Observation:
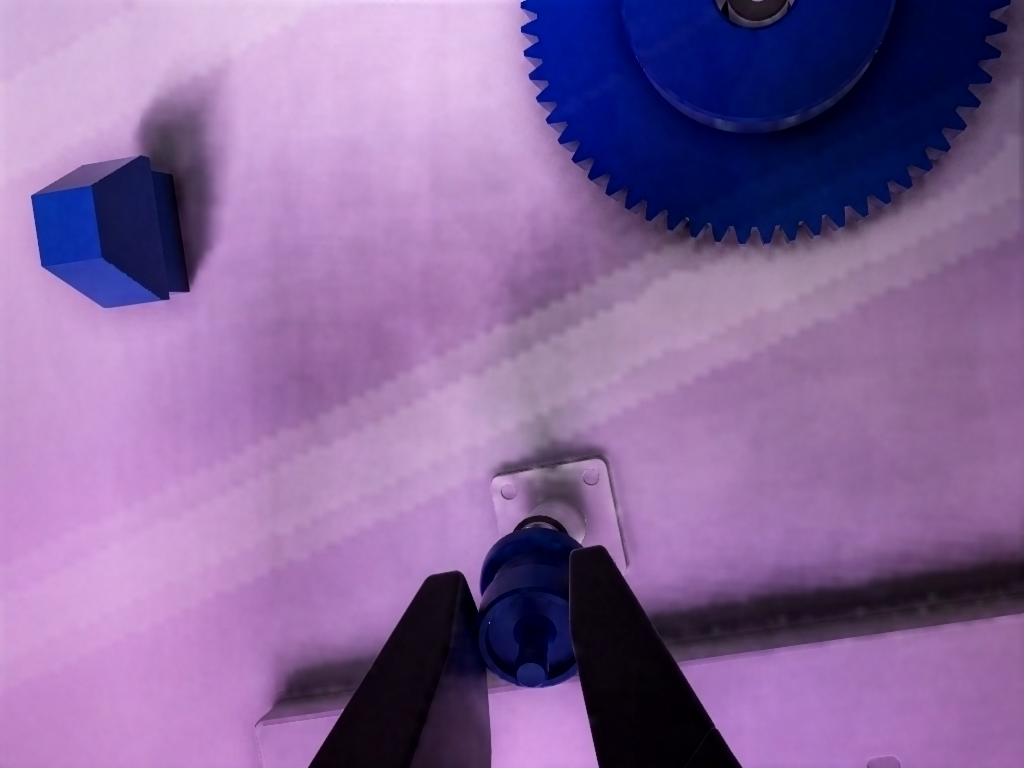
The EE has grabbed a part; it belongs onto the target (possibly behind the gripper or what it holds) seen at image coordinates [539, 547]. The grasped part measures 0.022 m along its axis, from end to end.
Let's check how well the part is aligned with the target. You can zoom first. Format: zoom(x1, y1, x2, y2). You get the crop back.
zoom(360, 440, 630, 710)
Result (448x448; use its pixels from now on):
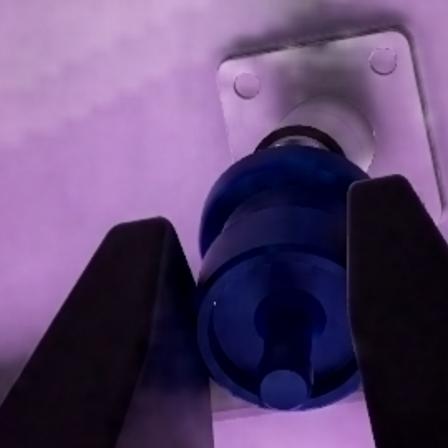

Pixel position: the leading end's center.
[296, 226]

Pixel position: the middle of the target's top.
[298, 178]

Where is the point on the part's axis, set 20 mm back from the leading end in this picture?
[286, 371]

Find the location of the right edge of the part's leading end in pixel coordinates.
[392, 224]

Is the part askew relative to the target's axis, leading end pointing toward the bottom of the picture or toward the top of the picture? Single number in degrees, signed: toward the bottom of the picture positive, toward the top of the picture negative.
-15.4

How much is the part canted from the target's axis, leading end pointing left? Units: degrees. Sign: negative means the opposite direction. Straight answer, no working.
+7.8

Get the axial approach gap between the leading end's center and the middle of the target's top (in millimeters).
8.1 mm

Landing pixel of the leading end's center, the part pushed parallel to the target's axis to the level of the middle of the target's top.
[314, 202]

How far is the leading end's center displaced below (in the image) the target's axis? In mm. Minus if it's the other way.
+2.0

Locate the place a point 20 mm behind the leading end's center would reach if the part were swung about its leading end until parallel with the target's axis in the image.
[243, 295]

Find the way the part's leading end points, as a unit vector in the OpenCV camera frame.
[0.06, -0.34, 0.94]
